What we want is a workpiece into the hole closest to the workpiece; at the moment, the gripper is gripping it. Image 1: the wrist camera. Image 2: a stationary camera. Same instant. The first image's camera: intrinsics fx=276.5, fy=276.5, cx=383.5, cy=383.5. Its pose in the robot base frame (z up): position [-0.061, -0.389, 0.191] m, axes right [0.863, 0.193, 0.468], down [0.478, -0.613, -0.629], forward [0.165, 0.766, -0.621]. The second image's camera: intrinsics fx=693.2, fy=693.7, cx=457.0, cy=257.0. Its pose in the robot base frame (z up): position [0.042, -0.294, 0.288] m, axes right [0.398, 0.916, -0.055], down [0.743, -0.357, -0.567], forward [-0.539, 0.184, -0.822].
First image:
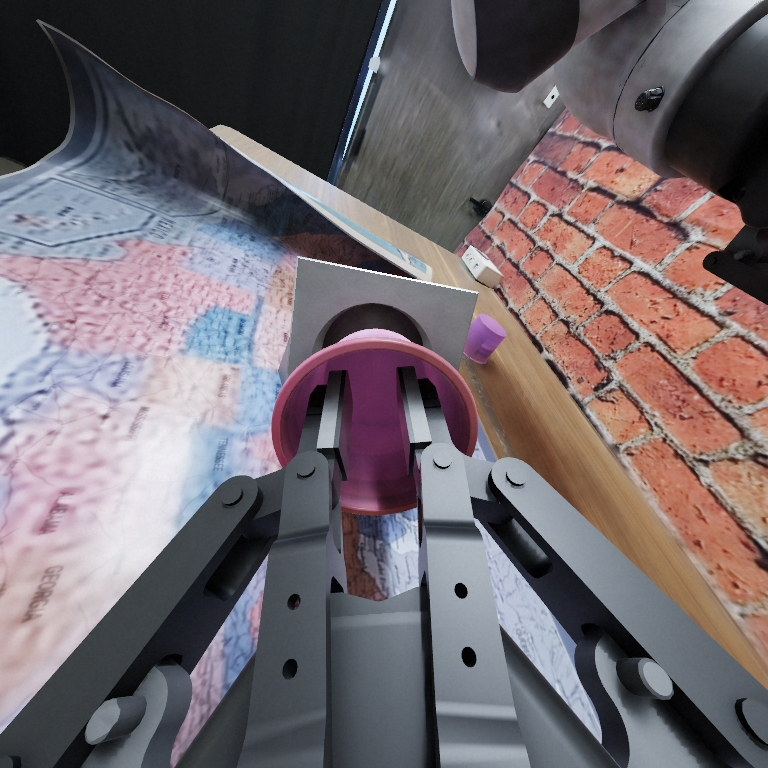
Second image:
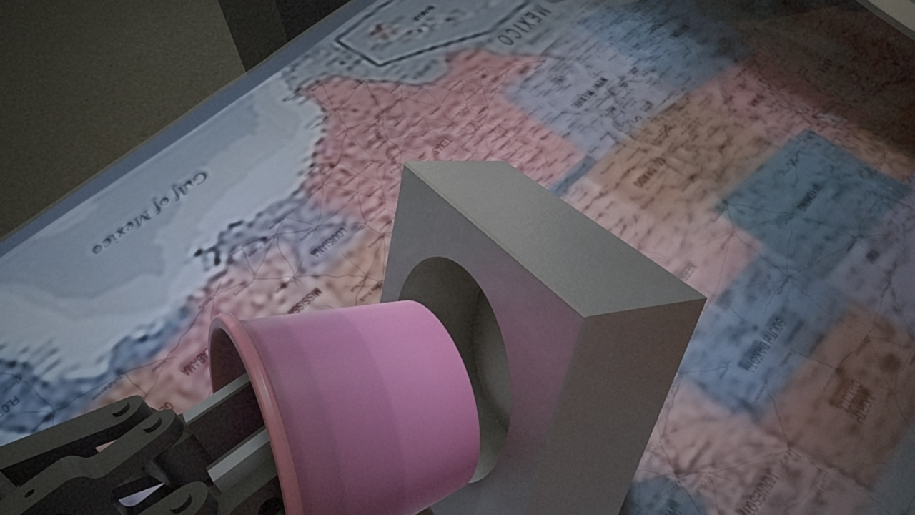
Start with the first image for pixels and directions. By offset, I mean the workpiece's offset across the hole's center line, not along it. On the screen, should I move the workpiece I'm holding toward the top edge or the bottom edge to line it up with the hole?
top

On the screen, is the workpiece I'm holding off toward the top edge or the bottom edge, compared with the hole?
bottom

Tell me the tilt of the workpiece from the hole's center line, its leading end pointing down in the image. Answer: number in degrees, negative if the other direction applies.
-7

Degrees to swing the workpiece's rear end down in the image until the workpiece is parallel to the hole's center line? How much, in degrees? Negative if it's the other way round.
-7

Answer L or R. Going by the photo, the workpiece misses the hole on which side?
R
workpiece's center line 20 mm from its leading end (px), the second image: (365, 413)
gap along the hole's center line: 5 mm
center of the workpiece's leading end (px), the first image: (375, 381)
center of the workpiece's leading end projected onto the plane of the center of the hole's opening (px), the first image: (375, 379)
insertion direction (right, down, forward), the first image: [-0.03, -0.27, 0.96]
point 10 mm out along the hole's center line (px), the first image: (372, 371)
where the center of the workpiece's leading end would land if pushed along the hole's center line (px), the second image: (443, 390)
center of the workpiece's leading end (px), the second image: (428, 393)
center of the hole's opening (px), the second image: (444, 368)
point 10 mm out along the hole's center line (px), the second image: (414, 373)
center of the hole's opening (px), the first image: (373, 367)
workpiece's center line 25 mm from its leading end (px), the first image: (375, 403)
